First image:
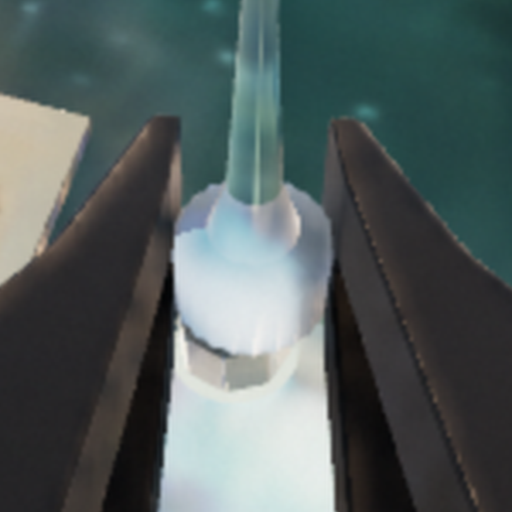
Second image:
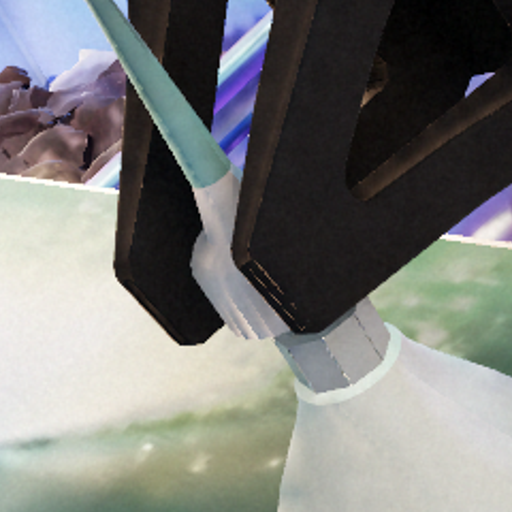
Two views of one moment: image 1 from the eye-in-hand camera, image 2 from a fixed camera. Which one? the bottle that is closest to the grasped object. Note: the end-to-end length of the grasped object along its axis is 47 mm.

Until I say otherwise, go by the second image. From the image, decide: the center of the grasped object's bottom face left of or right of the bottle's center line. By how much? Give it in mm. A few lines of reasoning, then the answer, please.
Lower end at (289, 294), bottle at (315, 310)
Gap along the axis ≈ 3.1 mm
Pushed straight on, it lands at (302, 314)
Its miss has a component of 13.3 px left
Scale that way ≈ 8.46 px/mm
Offset = 13.3 / 8.46 = 1.6 mm
Answer: left, 1.6 mm

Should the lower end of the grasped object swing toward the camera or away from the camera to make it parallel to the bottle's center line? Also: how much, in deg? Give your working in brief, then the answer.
If it were straight, the grasped object would be seen about 61° from end-on
It's seen about 61° from end-on
Its top leans 61 - 61 = 0°
Answer: 0 degrees
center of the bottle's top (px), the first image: (233, 309)
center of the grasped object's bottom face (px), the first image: (251, 291)
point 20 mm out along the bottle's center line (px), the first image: (230, 197)
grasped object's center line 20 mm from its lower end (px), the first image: (254, 172)
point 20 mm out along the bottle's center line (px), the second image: (234, 180)
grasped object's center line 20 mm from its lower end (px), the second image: (204, 163)
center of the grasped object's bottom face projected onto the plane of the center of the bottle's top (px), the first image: (251, 306)
